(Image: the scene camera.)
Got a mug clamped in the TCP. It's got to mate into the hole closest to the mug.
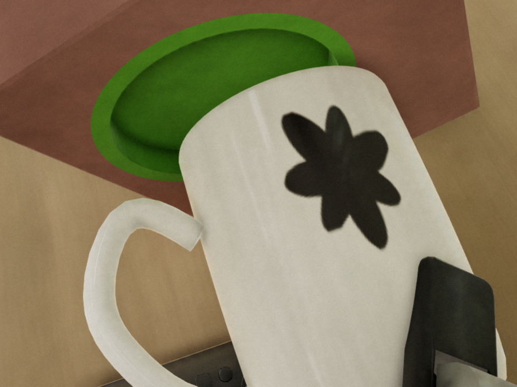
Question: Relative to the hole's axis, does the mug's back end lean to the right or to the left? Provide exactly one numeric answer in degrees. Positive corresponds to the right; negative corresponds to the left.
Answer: 1

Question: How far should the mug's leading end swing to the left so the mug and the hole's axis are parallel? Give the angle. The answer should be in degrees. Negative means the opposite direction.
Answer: -1

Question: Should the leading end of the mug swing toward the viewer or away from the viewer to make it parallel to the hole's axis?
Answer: Away

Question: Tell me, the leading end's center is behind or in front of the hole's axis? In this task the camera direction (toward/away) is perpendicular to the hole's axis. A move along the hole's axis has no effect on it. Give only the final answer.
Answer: Behind

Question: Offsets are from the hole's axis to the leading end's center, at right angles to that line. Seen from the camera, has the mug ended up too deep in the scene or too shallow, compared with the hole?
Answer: Too deep

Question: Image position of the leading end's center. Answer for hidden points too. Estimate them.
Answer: (283, 131)

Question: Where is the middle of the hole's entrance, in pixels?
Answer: (229, 113)

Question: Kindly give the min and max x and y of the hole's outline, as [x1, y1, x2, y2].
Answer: [110, 28, 340, 173]

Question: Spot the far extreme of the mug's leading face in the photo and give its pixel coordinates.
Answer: (292, 168)

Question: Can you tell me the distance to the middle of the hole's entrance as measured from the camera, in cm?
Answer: 16.6 cm

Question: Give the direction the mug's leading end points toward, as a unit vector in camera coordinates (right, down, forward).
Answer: [-0.31, -0.88, 0.35]

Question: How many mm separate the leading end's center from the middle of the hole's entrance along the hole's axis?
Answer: 5.8 mm

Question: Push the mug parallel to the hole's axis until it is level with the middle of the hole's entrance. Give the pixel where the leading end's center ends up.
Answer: (277, 116)

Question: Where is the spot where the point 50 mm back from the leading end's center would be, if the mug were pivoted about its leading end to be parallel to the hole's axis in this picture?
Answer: (336, 273)
